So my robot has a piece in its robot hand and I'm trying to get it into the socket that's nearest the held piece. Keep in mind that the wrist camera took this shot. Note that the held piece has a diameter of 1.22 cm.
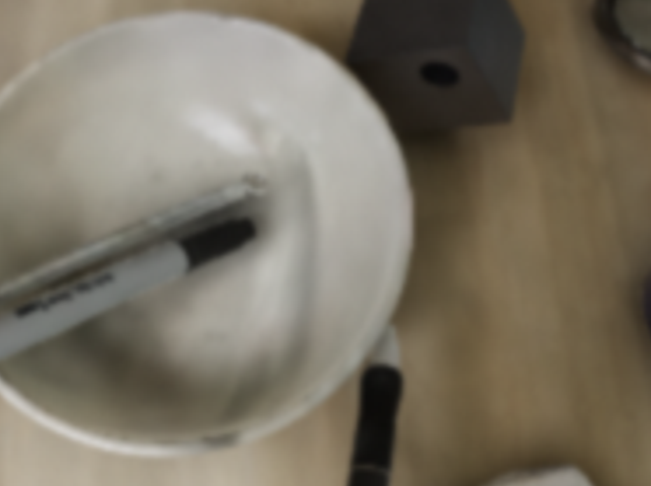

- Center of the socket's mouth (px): [439, 74]
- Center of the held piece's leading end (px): [389, 326]
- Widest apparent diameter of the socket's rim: 40 px
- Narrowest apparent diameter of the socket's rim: 24 px
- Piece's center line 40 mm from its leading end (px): [372, 456]
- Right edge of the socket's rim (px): [459, 78]
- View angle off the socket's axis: 53°
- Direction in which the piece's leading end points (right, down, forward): [0.11, -0.87, 0.47]
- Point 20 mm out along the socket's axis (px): [429, 122]
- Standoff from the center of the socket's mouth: 93 mm
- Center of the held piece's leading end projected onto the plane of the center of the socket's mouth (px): [445, 68]
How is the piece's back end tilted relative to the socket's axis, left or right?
Right
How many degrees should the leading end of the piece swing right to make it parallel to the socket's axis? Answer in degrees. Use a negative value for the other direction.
4
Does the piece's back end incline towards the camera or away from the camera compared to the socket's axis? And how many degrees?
Towards, 13°
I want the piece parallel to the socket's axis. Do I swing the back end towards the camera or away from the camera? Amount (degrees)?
Away, 13°
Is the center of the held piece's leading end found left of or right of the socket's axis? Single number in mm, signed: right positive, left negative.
1
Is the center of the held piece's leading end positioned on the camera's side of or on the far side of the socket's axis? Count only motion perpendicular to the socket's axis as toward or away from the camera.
Camera's side
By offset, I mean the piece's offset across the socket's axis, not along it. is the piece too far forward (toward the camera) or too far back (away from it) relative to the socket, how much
too far forward, 4 mm
